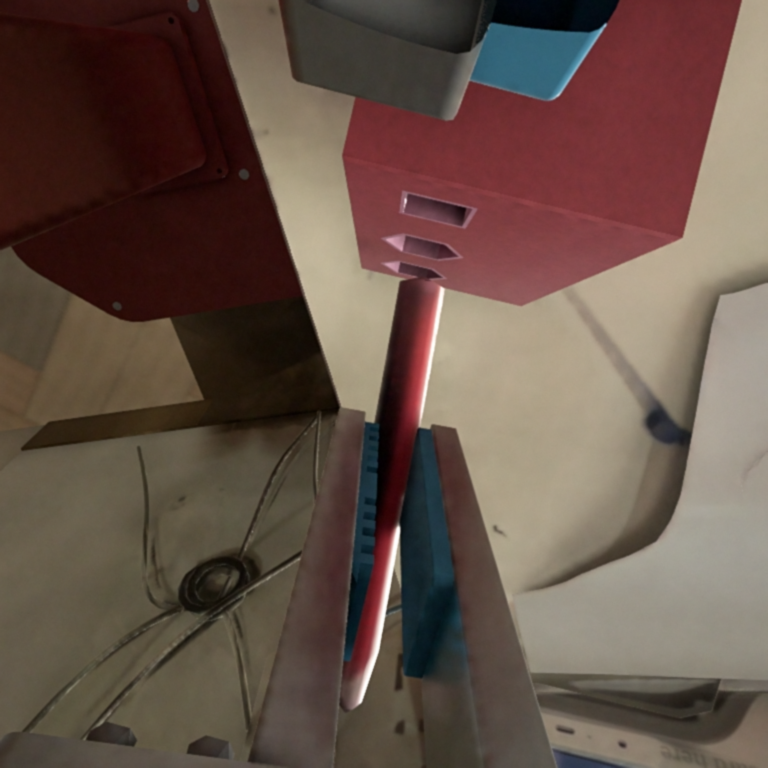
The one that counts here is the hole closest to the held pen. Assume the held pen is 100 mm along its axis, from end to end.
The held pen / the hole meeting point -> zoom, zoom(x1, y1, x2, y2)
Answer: zoom(310, 190, 600, 480)
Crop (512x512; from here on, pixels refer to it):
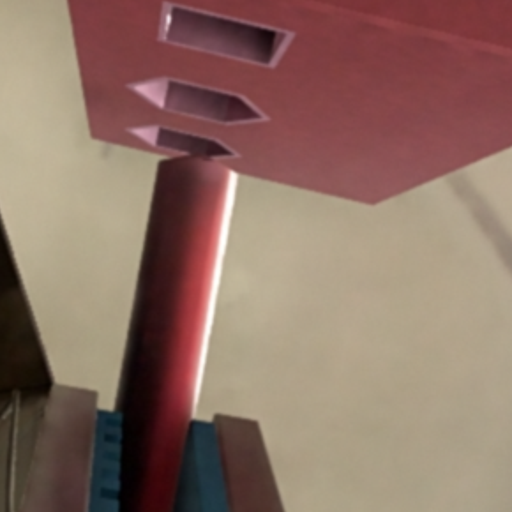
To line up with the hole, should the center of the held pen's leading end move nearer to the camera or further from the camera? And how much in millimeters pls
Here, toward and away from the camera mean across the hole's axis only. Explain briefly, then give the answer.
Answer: Leading end at x=200, y=152, hole at x=198, y=102
Gap along the axis ≈ 4.8 mm
Pushed straight in, it lands at x=209, y=116
Its miss has a component of 10.8 px further from the camera
Scale that way ≈ 1.82 px/mm
Offset = 10.8 / 1.82 = 5.9 mm
Answer: nearer, 5.9 mm
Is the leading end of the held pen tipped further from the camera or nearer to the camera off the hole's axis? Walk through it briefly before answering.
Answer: If it were straight, the held pen would be seen about 80° from end-on
It's seen about 77° from end-on
Its rear end leans 80 - 77 = 3° nearer to the camera, so its leading end points further from the camera
Answer: further
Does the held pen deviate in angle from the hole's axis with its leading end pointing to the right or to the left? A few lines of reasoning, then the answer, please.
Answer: Leading end at x=200, y=152
30 mm back along its center line: x=159, y=381
If it were straight, that would be at x=147, y=378
The difference has a component of 12.8 px to the right
At about 7.74 px/mm, that's 12.8 / 7.74 = 1.7 mm
Its rear end leans asin(1.7 / 30) = 3° that way, so its leading end points to the left
Answer: left
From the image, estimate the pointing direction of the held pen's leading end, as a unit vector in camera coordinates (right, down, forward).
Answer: [0.18, -0.98, 0.02]
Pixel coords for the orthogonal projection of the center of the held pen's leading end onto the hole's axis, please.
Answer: x=189, y=140
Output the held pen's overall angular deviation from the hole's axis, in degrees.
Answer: 4°
